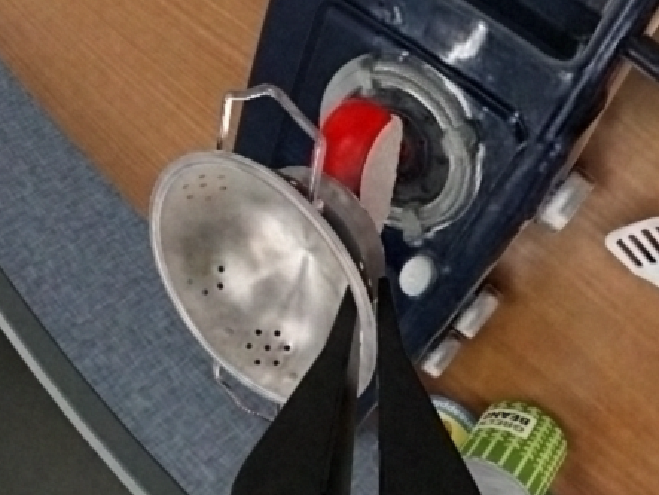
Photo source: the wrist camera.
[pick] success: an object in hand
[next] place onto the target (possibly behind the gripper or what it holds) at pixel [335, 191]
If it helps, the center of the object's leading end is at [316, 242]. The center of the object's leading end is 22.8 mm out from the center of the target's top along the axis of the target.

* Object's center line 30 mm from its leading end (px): [263, 282]
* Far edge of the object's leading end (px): [274, 269]
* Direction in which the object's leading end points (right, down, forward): [0.53, -0.47, 0.71]
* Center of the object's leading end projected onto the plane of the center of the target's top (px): [353, 216]
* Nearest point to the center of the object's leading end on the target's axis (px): [296, 216]
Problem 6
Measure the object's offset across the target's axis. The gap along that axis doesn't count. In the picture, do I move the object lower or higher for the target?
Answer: Move it higher in the picture.
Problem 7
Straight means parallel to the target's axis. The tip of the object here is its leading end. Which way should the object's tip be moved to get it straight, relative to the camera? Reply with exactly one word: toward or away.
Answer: toward
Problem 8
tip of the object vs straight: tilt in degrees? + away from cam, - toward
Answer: +4°
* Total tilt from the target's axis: 4°
